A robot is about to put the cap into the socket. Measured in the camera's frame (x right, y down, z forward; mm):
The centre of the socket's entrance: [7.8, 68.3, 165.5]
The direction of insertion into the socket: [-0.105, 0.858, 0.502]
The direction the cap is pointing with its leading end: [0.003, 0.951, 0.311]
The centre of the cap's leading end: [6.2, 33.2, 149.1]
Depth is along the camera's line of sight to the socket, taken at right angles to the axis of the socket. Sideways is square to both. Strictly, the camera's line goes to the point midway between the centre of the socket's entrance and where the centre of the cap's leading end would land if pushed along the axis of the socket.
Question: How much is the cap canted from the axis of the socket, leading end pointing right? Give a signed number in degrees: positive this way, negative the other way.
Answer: 8

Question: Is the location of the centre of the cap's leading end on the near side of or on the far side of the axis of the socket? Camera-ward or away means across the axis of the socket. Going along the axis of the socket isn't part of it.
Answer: far side

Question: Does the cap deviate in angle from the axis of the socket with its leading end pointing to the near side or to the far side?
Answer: near side

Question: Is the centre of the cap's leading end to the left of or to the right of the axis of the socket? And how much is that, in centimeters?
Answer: 0.6 cm left
